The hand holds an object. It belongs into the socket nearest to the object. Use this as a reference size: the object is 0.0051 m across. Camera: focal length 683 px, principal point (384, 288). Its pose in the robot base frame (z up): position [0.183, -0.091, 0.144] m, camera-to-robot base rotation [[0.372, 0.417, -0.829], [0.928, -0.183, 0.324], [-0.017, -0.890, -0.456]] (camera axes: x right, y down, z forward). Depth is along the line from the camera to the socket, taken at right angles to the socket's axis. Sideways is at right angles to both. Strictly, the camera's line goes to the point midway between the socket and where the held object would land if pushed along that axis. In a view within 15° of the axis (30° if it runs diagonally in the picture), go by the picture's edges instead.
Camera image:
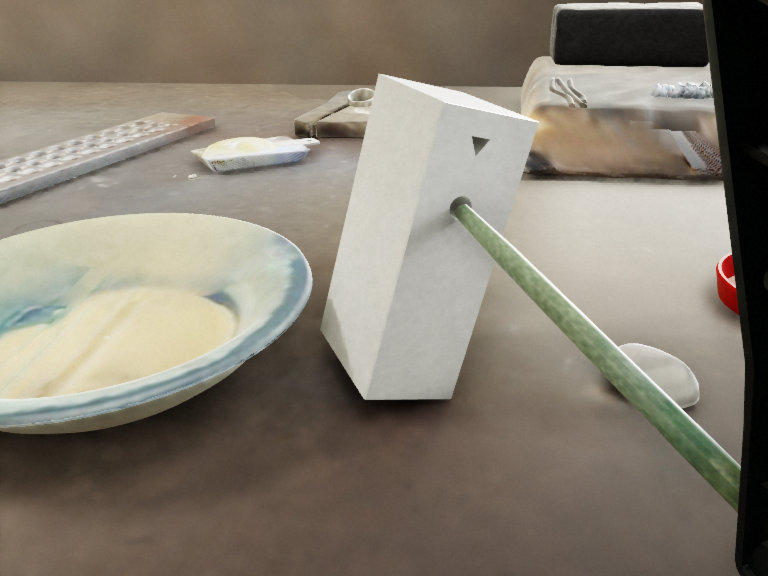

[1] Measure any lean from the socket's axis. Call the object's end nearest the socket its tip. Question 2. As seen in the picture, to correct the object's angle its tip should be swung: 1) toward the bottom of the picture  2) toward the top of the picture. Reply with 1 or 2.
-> 1

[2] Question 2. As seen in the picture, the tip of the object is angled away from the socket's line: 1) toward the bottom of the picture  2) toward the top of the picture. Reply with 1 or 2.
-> 2

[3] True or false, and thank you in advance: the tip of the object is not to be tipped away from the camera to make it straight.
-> False

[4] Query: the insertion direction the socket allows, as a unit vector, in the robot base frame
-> [-1.00, 0.00, 0.00]

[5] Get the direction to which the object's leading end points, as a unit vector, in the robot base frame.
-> [-0.99, -0.02, 0.16]

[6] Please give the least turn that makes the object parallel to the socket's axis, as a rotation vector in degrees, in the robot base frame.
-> [0, -9, -1]
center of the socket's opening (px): (460, 208)
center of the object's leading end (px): (460, 209)
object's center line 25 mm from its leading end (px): (515, 265)
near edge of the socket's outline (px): (452, 202)
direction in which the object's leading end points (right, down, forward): [-0.39, -0.55, 0.74]
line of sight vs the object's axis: 42 degrees
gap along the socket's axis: 0.3 mm
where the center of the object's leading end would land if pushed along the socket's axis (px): (459, 209)
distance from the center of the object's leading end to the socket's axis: 0.4 mm
